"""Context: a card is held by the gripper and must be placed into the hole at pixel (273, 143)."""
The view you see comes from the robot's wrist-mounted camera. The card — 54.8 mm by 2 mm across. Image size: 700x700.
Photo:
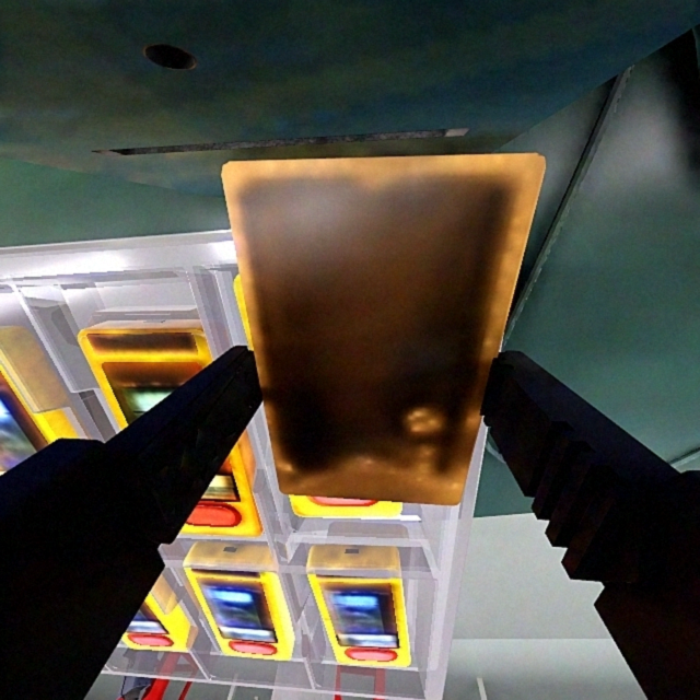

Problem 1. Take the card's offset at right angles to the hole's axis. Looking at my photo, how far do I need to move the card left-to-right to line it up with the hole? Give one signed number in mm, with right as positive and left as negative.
-17.2 mm
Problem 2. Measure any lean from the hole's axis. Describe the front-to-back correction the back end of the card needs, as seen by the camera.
Leaning toward the camera
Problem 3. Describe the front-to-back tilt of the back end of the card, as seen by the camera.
Leaning away from the camera
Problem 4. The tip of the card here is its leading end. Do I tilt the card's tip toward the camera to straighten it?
No.
